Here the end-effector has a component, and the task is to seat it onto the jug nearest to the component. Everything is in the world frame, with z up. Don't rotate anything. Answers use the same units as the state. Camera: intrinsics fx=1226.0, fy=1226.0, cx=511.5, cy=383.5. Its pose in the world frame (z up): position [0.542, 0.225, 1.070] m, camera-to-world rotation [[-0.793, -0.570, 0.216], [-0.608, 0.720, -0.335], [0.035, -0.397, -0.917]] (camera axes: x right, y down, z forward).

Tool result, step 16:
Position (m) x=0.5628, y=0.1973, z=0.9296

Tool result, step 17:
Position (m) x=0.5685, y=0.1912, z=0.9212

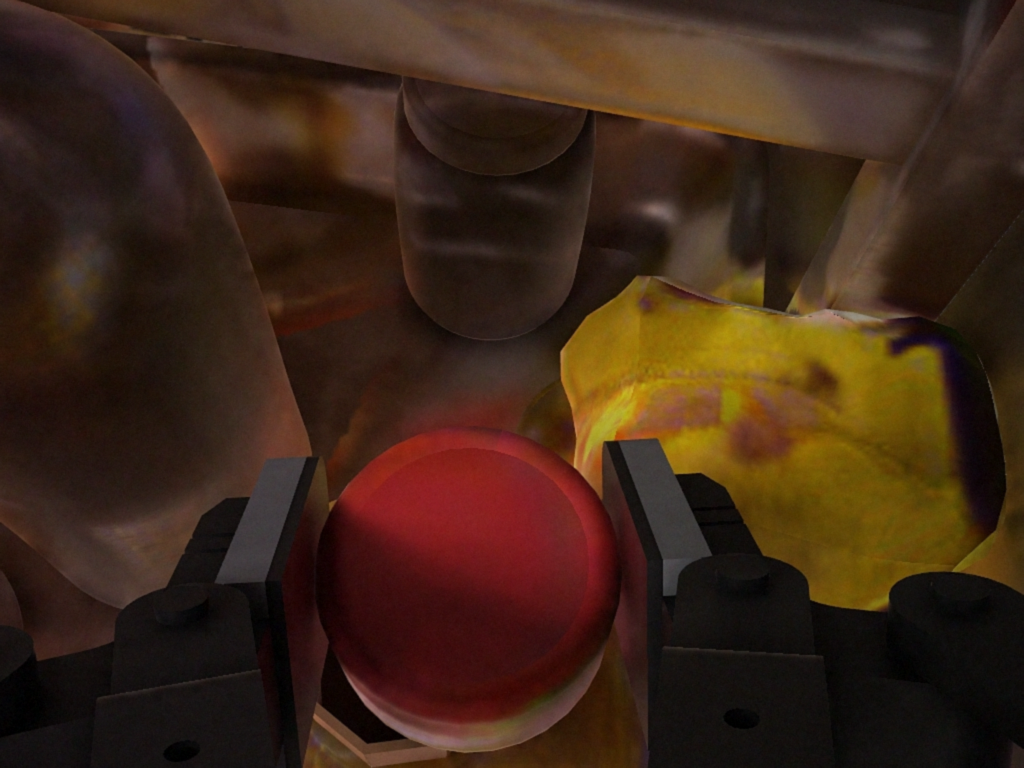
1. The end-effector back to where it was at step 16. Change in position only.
x=-0.0057, y=0.0061, z=0.0084

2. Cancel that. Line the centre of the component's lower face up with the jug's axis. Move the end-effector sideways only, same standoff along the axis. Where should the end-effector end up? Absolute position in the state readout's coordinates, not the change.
x=0.5769, y=0.1983, z=0.9212

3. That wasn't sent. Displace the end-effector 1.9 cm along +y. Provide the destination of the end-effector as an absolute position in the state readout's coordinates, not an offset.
x=0.5685, y=0.2102, z=0.9212
